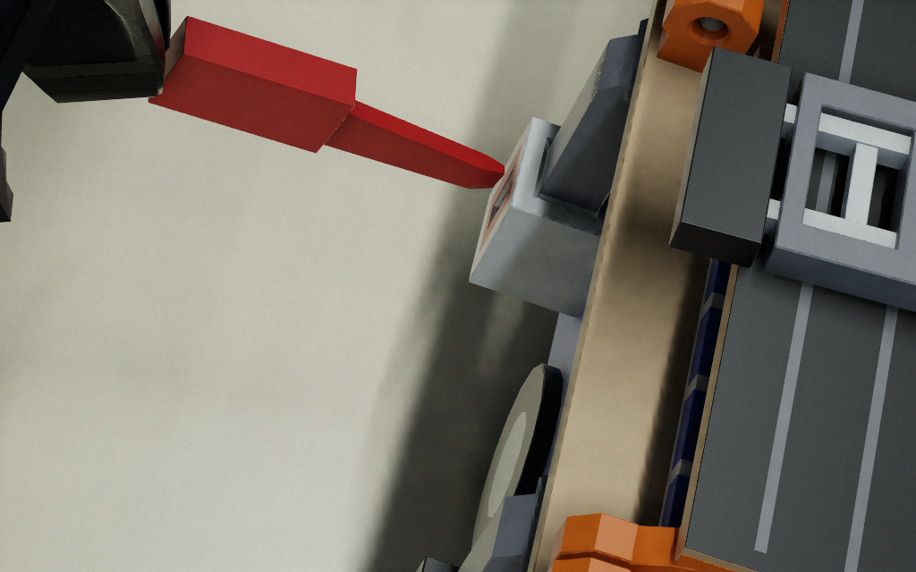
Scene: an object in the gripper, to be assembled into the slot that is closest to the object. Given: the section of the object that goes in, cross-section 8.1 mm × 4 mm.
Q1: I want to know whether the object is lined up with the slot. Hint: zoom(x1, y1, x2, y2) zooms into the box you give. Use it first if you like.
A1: zoom(320, 60, 550, 290)
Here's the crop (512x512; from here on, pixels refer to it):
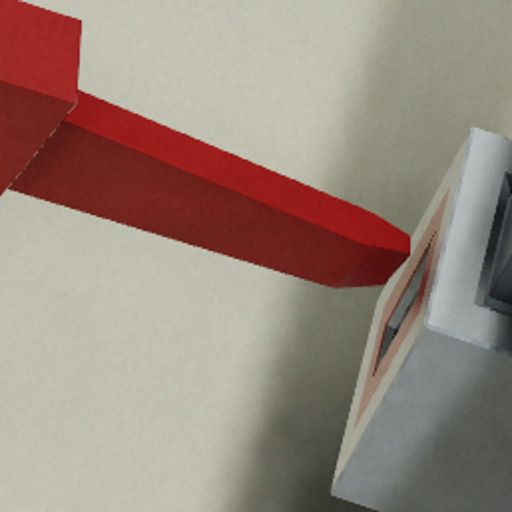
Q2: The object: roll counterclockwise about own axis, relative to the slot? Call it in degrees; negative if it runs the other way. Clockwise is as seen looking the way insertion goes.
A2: 3
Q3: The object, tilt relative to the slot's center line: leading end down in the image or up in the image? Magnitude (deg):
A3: 2 degrees up
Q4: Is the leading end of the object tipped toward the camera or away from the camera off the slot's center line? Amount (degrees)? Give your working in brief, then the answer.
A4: If it were straight, the object would be seen about 84° from end-on
It's seen about 69° from end-on
Its rear end leans 84 - 69 = 15° toward the camera, so its leading end points away from the camera
=> 15 degrees away
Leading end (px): (397, 262)
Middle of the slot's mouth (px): (403, 308)
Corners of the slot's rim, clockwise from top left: (429, 247), (417, 292), (377, 369), (388, 324)
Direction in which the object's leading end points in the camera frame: [0.90, 0.26, 0.35]
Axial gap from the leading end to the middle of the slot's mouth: 2.0 mm
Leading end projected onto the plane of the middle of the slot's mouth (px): (418, 269)
